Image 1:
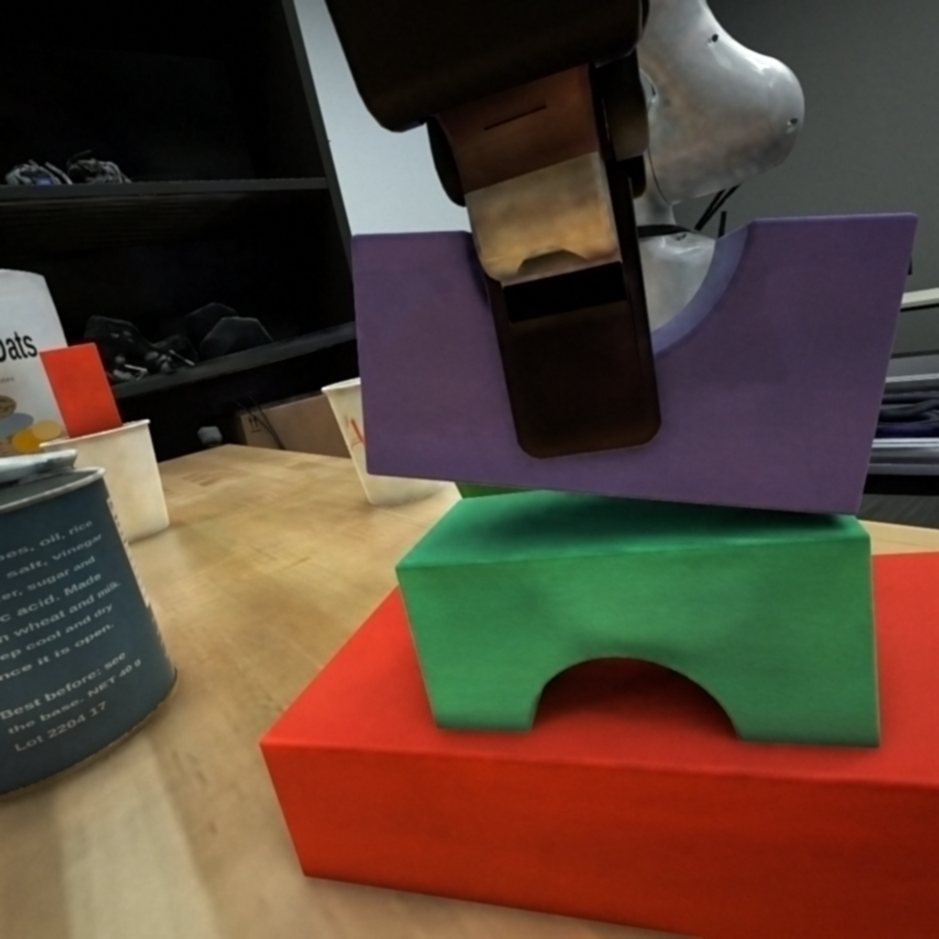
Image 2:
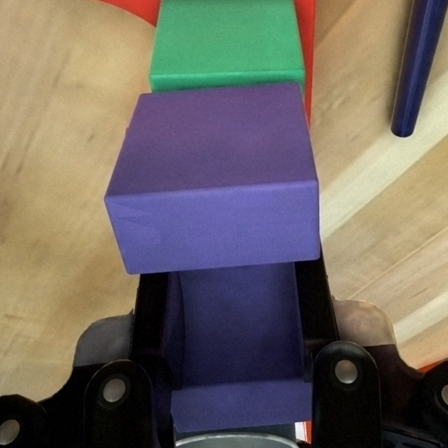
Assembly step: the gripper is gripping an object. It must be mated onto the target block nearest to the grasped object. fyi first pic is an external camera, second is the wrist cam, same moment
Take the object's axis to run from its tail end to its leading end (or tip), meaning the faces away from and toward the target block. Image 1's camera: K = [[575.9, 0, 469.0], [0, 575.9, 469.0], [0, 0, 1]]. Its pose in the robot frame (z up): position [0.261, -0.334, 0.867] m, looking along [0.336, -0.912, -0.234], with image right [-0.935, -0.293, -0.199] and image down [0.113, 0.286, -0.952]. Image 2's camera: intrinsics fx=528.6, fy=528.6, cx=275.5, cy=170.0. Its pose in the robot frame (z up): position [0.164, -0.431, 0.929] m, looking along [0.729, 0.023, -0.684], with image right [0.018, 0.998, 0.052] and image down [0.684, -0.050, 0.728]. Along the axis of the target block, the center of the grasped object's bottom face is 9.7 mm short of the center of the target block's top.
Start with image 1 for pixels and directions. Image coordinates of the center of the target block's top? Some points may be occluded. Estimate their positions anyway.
x=609, y=510

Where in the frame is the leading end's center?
x=593, y=461

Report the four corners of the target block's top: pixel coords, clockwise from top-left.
x=455, y=496, x=811, y=459, x=878, y=533, x=390, y=564

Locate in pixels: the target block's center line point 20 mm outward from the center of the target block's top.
x=593, y=406

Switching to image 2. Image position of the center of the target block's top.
x=237, y=182

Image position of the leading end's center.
x=236, y=212

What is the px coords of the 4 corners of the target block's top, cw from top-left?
x=144, y=76, x=307, y=69, x=301, y=254, x=189, y=260

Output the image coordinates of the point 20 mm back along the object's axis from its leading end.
x=236, y=265

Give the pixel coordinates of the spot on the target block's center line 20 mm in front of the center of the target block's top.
x=238, y=240

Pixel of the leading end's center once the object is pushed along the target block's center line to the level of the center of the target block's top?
x=236, y=185

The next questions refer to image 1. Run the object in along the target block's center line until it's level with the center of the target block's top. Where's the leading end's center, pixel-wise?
x=601, y=509

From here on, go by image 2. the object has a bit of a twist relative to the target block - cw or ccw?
ccw

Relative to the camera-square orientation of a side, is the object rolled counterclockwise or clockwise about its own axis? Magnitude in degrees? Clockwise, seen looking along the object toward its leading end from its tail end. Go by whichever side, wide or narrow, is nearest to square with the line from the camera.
6° counterclockwise

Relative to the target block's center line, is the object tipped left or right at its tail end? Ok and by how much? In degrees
0°

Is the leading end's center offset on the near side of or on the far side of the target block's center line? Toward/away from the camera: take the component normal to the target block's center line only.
Far side

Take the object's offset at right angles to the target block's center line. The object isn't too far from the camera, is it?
Yes, it is.

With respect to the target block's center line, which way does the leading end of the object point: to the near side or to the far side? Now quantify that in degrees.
12° to the far side

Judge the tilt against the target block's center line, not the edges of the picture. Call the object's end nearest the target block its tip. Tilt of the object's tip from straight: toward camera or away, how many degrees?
Away, 12°

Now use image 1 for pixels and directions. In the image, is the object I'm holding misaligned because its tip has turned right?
No

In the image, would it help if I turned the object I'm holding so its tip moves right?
Yes

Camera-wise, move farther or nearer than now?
Nearer

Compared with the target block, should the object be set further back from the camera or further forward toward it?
Further forward
